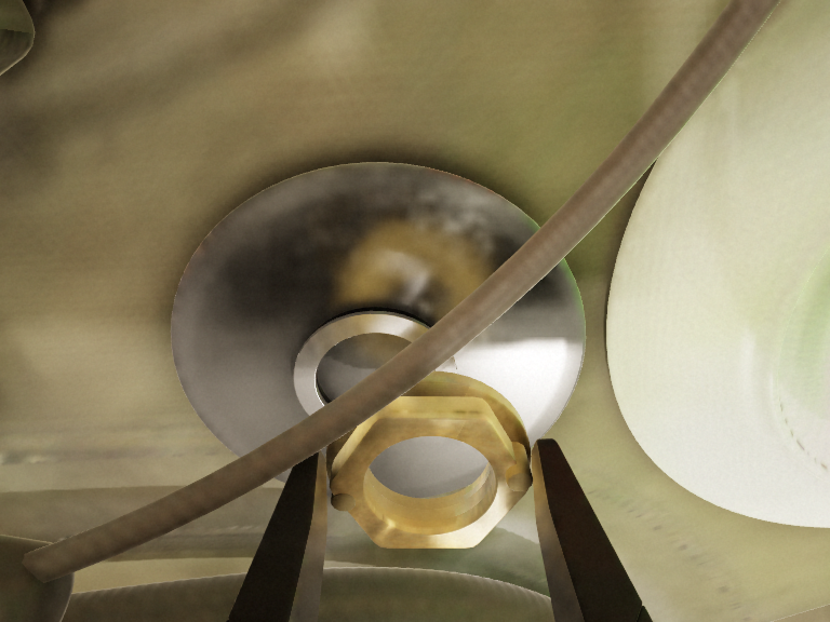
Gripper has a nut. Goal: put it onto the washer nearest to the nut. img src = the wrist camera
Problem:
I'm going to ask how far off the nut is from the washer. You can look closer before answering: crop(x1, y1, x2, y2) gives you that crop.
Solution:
crop(150, 132, 640, 622)
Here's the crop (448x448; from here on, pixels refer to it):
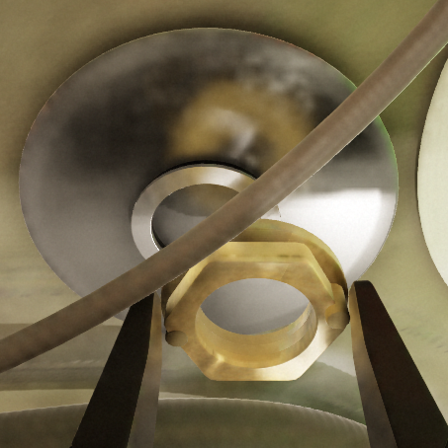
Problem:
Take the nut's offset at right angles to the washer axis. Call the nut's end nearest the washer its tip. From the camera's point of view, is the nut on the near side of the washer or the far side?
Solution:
The near side.
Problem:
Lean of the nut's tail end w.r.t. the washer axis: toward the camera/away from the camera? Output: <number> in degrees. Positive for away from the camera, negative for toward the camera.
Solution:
-3
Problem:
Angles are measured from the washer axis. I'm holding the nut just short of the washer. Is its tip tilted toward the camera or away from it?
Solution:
Away from the camera.
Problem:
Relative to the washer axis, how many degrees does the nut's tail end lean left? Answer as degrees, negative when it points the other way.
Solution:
1
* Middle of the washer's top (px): (206, 229)
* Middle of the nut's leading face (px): (254, 293)
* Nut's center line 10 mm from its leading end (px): (255, 322)
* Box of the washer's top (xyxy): [130, 166, 281, 284]
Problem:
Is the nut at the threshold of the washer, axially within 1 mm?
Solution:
No
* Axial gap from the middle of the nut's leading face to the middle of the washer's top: 29.4 mm
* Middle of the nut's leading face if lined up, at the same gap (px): (204, 303)
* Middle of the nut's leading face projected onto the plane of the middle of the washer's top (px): (248, 220)
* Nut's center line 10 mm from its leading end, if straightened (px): (256, 324)
